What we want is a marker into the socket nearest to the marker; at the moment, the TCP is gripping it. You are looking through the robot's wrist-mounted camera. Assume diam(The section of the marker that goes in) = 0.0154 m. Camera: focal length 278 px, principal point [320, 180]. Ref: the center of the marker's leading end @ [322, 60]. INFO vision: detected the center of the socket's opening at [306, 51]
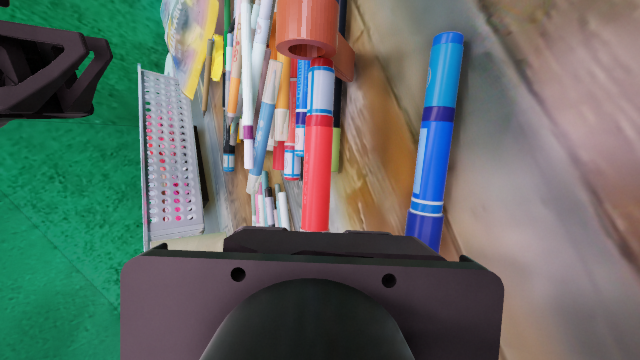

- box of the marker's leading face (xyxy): [310, 56, 333, 65]
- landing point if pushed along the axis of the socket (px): [322, 59]
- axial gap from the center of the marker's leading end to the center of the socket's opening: 0.7 mm

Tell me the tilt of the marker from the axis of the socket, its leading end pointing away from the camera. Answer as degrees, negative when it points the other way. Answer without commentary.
3.6

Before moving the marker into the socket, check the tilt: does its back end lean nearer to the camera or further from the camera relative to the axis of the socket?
nearer
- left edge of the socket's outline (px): [287, 49]

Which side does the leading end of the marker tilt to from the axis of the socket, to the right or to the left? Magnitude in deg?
left, 0.3 degrees

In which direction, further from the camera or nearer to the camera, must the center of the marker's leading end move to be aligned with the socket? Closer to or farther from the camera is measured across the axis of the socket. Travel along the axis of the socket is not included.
nearer
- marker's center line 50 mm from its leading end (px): [318, 145]
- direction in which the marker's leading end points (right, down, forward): [0.04, -1.00, -0.04]
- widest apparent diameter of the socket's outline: 37 px
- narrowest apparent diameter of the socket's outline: 13 px
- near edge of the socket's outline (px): [306, 44]
